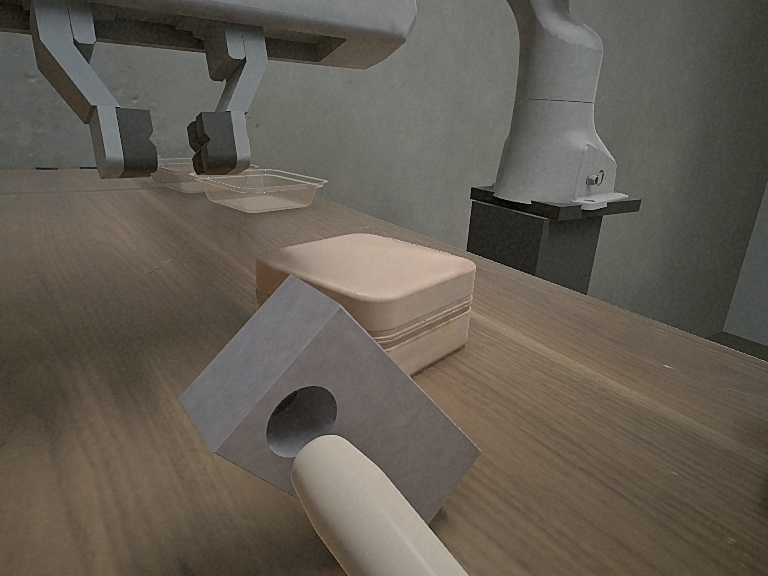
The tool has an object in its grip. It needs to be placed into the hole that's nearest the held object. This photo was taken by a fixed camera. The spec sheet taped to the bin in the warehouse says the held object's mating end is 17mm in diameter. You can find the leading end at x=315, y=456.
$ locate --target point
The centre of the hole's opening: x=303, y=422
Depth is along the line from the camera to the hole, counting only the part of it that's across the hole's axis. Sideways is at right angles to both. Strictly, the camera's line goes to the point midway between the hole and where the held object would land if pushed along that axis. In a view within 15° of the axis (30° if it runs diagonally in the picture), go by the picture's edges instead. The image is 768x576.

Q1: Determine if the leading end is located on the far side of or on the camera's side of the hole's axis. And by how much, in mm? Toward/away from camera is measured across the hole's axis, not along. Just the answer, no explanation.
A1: 2 mm to the far side

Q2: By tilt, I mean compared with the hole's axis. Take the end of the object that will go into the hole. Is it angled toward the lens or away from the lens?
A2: Toward the lens

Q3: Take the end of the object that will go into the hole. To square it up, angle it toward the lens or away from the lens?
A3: Away from the lens

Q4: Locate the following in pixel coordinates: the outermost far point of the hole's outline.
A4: x=321, y=442

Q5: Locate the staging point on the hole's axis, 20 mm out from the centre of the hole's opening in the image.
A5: x=349, y=471

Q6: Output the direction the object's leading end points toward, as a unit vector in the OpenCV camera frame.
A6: [-0.58, -0.40, 0.71]

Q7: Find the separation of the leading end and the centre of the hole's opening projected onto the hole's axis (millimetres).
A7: 8

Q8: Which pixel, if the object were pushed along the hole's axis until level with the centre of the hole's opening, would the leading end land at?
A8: x=298, y=437
